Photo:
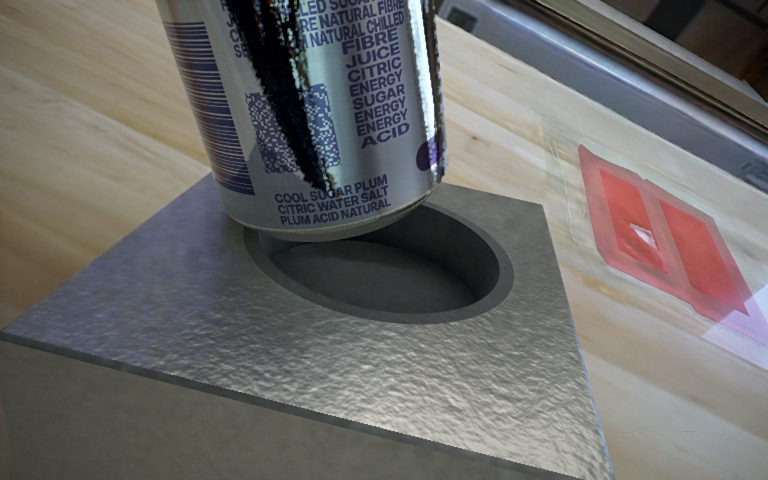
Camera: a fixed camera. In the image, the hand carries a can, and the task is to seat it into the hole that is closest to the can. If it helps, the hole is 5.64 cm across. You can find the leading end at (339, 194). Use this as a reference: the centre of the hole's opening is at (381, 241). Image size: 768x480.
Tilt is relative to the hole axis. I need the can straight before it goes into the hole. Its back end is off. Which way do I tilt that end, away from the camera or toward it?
Away from the camera.
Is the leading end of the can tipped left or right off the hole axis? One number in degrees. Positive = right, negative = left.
+18
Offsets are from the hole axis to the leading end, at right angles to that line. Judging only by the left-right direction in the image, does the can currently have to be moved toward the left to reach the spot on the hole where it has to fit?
No
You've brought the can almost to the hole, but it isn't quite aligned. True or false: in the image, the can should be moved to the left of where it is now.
False
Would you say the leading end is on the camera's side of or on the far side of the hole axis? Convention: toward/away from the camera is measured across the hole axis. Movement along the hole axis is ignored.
Far side
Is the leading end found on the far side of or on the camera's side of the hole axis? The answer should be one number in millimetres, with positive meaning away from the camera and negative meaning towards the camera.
+6.8
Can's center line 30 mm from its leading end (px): (313, 67)
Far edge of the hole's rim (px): (385, 195)
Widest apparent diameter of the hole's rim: 244 px
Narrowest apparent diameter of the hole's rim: 114 px
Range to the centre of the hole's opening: 13.0 cm
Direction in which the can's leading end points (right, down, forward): [0.15, 0.85, 0.51]
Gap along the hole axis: 7.1 mm
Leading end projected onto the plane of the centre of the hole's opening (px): (335, 220)
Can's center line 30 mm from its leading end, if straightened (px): (359, 66)
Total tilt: 19°
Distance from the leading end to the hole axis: 13.6 mm
